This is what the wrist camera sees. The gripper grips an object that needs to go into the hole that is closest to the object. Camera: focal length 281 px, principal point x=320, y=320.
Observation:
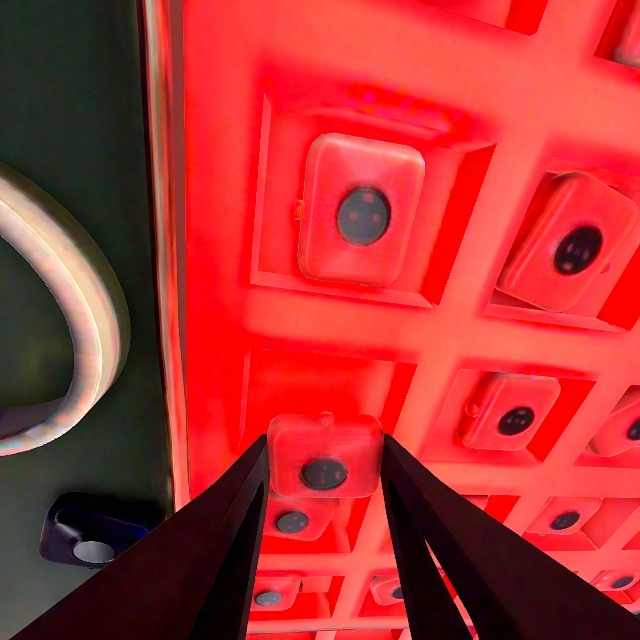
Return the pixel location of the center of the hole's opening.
x=323, y=409

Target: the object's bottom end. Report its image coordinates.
x=324, y=448

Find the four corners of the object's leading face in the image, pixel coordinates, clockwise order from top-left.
x=268, y=411, x=382, y=411, x=375, y=480, x=273, y=480

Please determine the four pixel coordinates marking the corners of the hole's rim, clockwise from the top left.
x=244, y=346, x=418, y=363, x=384, y=458, x=236, y=452

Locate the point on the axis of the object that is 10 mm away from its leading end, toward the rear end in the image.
x=325, y=470

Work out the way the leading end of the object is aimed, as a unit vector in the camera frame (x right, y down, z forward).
[0.00, -0.37, 0.93]

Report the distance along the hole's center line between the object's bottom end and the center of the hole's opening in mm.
5 mm

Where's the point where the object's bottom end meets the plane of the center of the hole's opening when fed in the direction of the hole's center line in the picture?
x=323, y=437

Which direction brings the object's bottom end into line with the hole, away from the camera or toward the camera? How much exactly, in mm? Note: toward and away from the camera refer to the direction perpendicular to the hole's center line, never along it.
Toward, 14 mm

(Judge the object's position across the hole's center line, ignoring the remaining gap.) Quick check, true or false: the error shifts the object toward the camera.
False

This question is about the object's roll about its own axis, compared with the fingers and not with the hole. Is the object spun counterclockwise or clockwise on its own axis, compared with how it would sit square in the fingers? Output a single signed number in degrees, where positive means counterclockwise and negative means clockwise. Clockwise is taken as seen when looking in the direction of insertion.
-1

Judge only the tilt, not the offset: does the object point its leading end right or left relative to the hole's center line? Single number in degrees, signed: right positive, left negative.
5

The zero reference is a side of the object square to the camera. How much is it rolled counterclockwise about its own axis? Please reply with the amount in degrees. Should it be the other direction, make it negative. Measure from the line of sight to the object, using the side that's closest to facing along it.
-2

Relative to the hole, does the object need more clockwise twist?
Yes.

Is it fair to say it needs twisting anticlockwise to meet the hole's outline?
No

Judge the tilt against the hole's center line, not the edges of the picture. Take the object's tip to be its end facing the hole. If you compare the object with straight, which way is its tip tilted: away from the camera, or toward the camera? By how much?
Away from the camera, 3 degrees

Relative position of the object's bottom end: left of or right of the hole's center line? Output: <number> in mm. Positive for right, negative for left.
-2

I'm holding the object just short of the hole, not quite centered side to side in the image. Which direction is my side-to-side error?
Leftward.
